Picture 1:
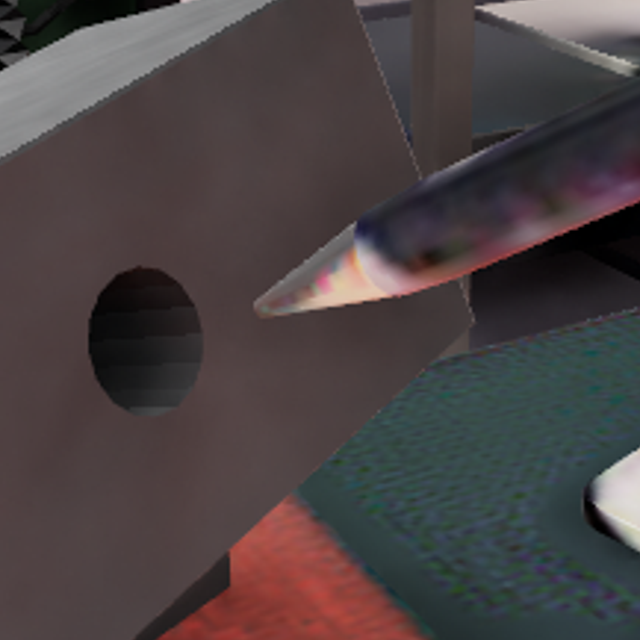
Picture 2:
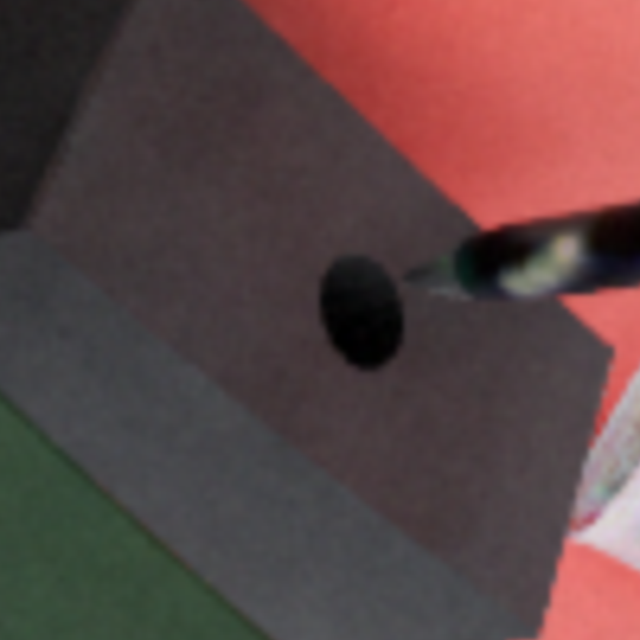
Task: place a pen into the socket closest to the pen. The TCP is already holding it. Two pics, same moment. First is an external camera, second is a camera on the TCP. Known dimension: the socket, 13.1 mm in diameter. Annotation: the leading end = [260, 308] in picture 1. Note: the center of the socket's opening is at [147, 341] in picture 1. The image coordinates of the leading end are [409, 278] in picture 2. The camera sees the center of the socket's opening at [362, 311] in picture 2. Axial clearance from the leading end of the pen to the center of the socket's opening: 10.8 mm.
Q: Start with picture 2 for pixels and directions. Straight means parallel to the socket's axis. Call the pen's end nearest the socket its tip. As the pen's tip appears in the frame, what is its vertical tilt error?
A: Tip tilted up

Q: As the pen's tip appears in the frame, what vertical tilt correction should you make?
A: Tip tilted down

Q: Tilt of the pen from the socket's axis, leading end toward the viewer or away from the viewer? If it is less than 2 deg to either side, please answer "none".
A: Away

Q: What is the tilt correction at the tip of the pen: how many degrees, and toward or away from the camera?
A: 15° toward the camera

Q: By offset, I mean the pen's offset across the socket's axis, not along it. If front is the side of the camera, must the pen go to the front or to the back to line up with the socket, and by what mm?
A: To the back, 3.1 mm.

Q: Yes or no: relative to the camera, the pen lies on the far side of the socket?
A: No
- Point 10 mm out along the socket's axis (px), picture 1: [228, 336]
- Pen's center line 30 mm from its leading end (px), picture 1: [548, 179]
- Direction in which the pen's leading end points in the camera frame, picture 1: [-0.76, 0.29, 0.59]
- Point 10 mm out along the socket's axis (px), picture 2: [428, 296]
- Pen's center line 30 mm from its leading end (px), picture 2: [578, 253]
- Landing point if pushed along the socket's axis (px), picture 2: [338, 295]
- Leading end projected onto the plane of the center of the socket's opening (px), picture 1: [173, 316]
